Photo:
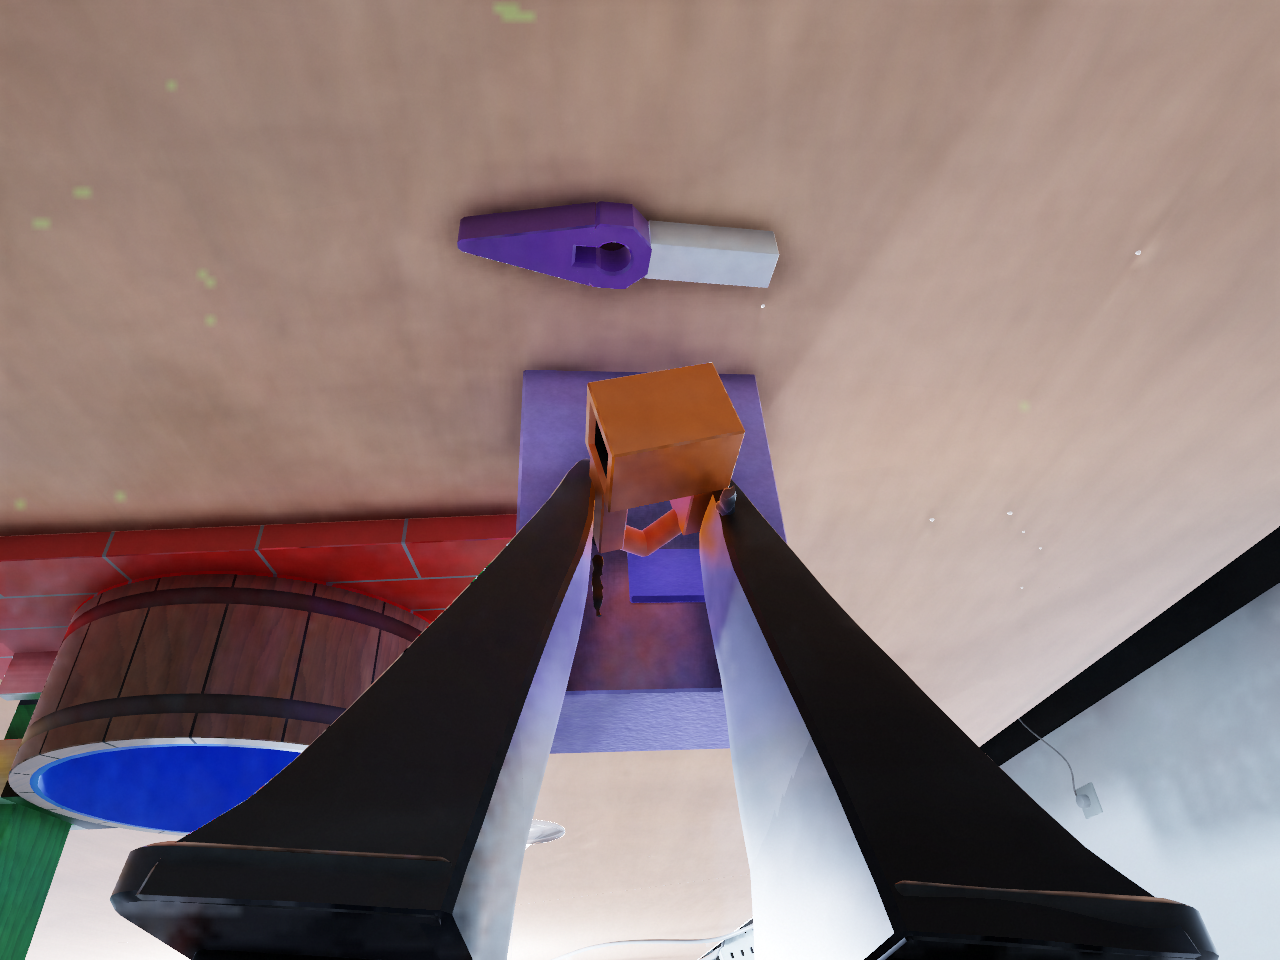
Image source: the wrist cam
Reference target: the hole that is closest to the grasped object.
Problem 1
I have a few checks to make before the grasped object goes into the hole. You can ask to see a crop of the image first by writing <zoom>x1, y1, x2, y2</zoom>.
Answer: <zoom>400, 300, 760, 660</zoom>
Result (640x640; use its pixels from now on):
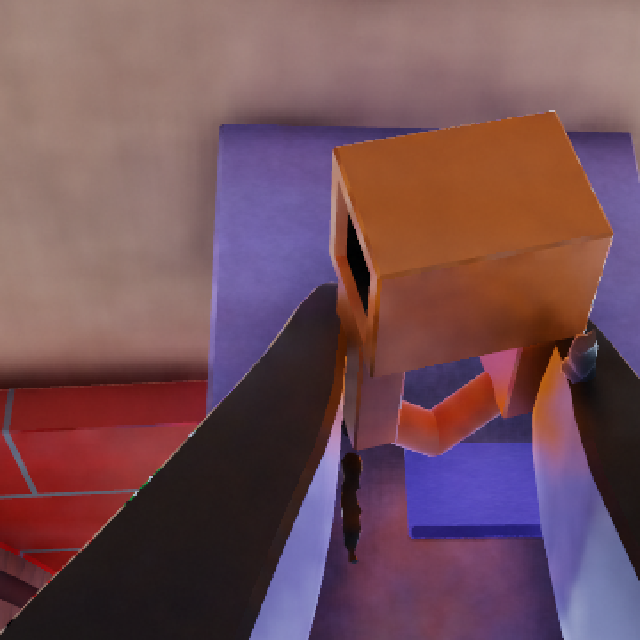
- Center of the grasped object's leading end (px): (431, 443)
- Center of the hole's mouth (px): (513, 488)
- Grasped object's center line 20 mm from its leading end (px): (449, 331)
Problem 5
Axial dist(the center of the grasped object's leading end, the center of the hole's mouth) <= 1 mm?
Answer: No
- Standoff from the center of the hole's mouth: 4.3 mm
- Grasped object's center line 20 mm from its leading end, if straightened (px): (450, 332)
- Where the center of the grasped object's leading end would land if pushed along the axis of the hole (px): (427, 464)
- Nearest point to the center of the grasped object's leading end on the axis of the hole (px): (519, 468)
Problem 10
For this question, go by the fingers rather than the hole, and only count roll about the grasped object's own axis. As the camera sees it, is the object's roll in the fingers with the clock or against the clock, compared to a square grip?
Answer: against the clock
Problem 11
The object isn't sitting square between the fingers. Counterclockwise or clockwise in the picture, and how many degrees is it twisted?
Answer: Counterclockwise, 18.7°
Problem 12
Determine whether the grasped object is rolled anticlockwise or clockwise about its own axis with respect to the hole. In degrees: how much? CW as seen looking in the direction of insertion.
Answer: 13.6° anticlockwise
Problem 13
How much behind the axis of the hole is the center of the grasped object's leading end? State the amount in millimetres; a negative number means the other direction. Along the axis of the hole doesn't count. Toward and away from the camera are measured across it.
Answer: 0.5
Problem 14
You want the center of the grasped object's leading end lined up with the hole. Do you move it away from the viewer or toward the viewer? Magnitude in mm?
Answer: 0.5 mm toward
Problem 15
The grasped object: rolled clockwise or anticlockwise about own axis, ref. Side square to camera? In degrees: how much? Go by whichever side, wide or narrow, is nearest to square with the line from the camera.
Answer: 24.7° anticlockwise
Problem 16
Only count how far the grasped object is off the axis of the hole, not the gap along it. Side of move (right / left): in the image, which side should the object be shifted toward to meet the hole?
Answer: Right
